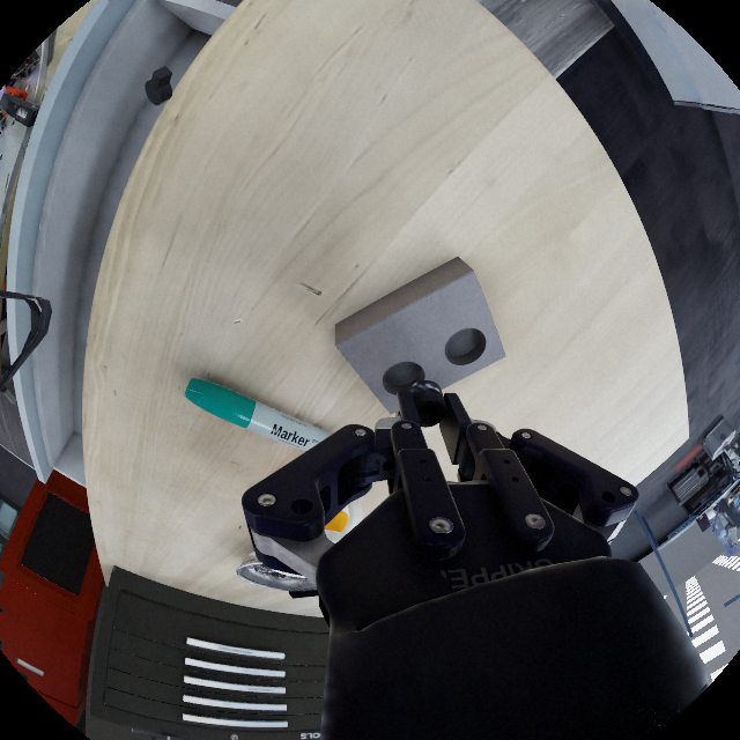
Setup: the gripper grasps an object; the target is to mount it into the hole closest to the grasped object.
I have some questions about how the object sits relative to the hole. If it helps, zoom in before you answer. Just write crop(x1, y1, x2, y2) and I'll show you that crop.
crop(350, 320, 480, 450)
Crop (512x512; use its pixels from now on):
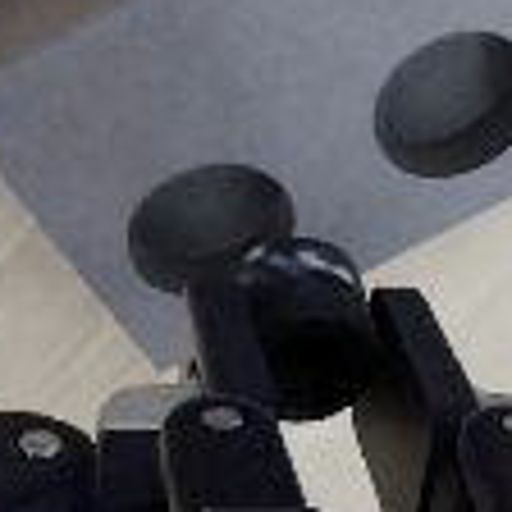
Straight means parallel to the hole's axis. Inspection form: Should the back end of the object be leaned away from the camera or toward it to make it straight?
The back end should be leaned 6.8° away from the camera.
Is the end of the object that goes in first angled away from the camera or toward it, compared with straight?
away
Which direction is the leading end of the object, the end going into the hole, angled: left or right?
right
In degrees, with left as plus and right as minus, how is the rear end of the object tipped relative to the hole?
+5.3°
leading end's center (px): (292, 296)
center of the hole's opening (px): (211, 233)
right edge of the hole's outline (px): (294, 207)
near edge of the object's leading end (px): (276, 238)
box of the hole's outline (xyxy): [126, 163, 295, 298]
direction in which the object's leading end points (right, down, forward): [0.03, -0.53, 0.85]
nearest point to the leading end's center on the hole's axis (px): (232, 305)
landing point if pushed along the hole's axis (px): (267, 224)
